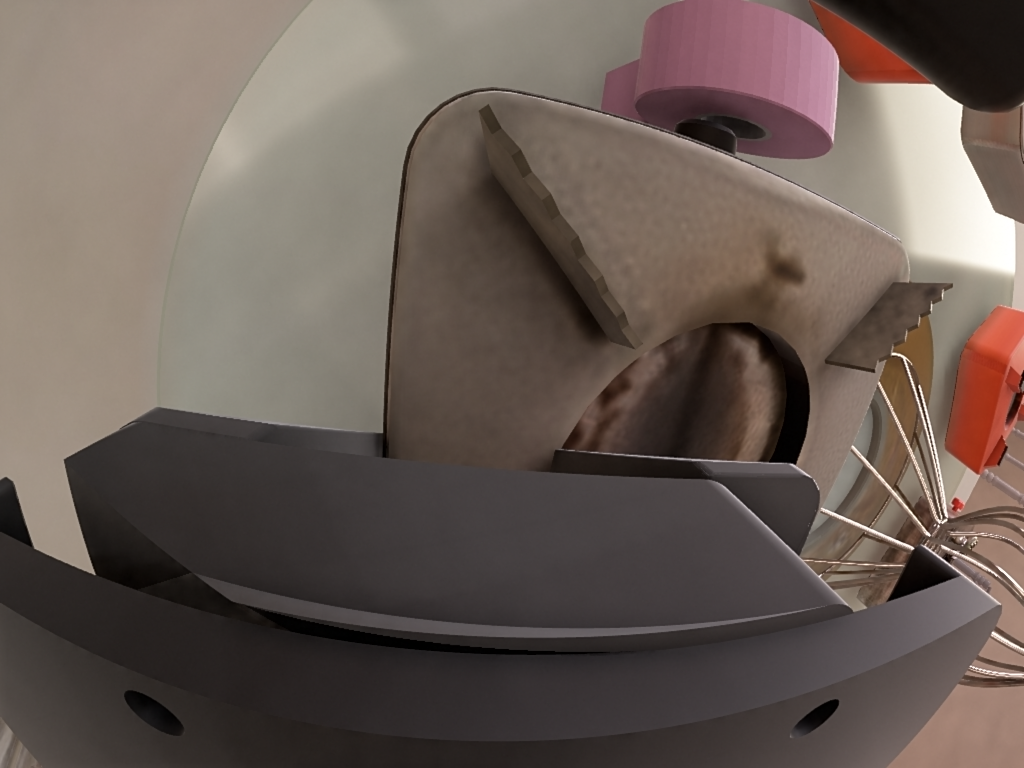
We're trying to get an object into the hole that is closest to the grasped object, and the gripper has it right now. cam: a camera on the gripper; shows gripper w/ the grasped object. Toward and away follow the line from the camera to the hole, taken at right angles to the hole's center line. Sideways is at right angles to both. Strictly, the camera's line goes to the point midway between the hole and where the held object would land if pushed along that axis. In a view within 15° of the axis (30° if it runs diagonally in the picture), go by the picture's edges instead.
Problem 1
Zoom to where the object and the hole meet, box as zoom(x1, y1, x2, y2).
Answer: zoom(520, 0, 850, 330)
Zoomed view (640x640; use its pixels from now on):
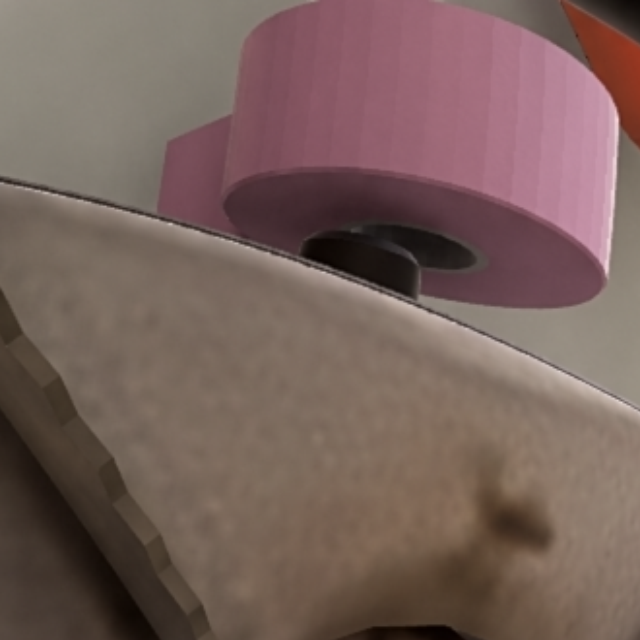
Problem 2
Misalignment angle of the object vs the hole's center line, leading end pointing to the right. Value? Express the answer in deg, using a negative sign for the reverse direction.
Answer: 1
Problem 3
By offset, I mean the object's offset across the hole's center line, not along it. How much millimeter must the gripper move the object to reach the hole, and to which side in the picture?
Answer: 8.3 mm to the right
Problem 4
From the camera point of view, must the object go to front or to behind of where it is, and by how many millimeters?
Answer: To behind, 8.7 mm
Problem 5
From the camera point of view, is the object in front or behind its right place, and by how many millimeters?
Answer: In front, 8.7 mm
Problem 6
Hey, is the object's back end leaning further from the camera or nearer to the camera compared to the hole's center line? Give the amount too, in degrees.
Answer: further, 3°
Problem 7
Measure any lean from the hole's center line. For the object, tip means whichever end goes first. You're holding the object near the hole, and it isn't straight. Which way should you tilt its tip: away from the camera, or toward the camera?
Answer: away
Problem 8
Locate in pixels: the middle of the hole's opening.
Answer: (412, 247)
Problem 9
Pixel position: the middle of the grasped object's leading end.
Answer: (362, 245)
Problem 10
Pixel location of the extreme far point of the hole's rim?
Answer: (409, 264)
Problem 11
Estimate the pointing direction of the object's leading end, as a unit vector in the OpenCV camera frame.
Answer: [0.15, -0.91, -0.39]
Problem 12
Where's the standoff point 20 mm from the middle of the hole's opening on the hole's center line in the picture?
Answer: (396, 356)
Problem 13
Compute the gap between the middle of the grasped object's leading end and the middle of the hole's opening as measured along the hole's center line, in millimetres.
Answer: 4.0 mm
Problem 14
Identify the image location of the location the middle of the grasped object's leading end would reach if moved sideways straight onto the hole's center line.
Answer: (409, 269)
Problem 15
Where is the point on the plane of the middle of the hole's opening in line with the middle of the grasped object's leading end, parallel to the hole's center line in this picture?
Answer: (365, 222)
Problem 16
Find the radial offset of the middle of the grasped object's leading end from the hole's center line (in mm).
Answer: 12.0 mm
